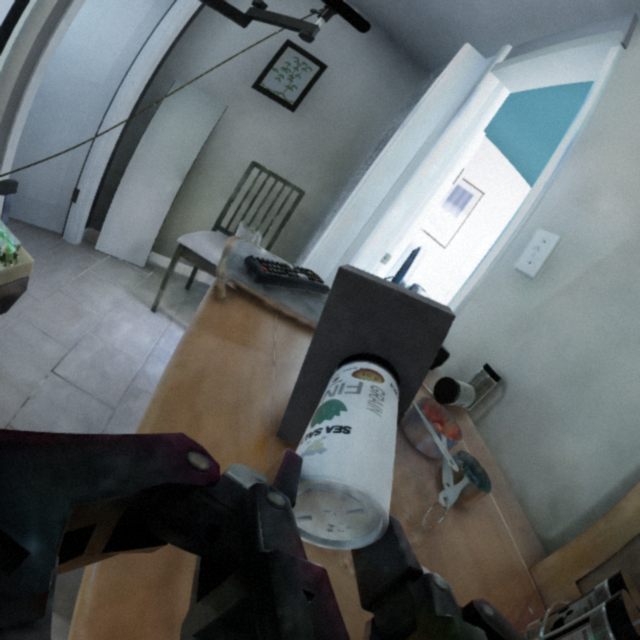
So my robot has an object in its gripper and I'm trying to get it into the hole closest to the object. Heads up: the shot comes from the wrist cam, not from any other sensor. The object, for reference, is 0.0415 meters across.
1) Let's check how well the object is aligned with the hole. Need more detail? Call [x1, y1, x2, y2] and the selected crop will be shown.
[280, 320, 540, 580]
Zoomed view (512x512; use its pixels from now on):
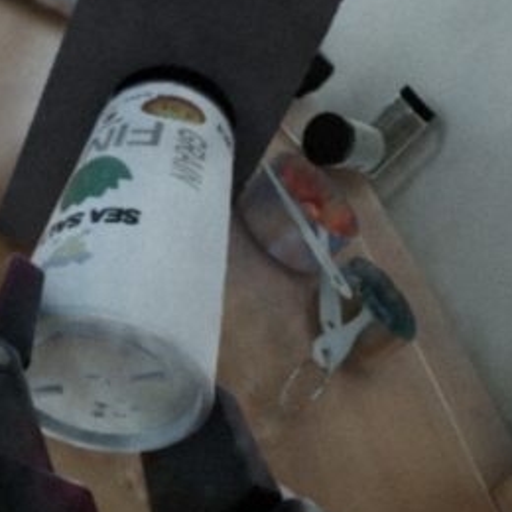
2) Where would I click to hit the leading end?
(163,143)
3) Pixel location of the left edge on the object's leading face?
(96,123)
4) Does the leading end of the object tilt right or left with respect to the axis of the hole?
Left
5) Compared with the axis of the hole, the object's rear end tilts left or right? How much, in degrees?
2° right
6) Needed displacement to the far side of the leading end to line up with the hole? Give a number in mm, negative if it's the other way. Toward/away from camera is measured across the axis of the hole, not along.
+1
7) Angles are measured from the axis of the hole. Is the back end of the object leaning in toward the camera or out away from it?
away
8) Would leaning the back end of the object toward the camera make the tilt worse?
No
